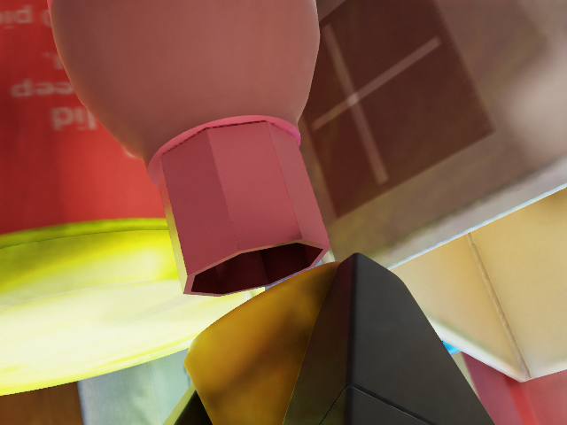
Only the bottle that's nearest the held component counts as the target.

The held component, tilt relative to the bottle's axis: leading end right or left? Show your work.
Leading end at [268, 306]
10 mm back along its center line: [296, 357]
If it were straight, that would be at [284, 362]
The difference has a component of 13.3 px right
At about 5.94 px/mm, that's 13.3 / 5.94 = 2.2 mm
Its back end leans asin(2.2 / 10) = 13° that way, so its leading end points left
Final answer: left
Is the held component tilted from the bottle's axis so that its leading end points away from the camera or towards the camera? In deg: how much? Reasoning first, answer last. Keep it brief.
If it were straight, the held component would be seen about 78° from end-on
It's seen about 81° from end-on
Its back end leans 81 - 78 = 3° away from the camera, so its leading end points towards the camera
Final answer: towards, 3 deg
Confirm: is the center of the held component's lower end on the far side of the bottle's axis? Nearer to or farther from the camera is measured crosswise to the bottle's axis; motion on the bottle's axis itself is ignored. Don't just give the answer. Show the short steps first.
Leading end at [268, 306], bottle at [256, 270]
Gap along the axis ≈ 7.7 mm
Pushed straight on, it lands at [257, 264]
Its miss has a component of 5.4 px towards the camera
Scale that way ≈ 1.48 px/mm
Offset = 5.4 / 1.48 = 3.6 mm
Final answer: no
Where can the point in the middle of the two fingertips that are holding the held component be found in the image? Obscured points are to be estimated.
[298, 314]
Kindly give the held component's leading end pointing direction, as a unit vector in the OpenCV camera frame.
[-0.48, -0.83, 0.28]
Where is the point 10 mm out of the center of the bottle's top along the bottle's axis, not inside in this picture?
[271, 322]
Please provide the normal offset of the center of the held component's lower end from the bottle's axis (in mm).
3.7 mm
